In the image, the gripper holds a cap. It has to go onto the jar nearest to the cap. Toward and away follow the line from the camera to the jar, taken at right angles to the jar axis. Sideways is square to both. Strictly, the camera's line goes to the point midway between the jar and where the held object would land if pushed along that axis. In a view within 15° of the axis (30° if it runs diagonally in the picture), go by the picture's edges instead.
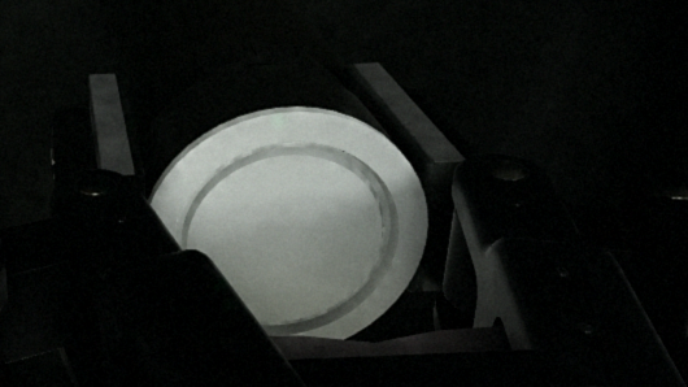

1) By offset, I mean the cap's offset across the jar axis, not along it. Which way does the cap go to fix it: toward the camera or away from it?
Away from the camera, 3 mm.
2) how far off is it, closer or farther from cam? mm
closer, 3 mm
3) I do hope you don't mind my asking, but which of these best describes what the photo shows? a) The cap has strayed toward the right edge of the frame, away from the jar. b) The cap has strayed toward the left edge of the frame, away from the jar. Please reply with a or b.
b
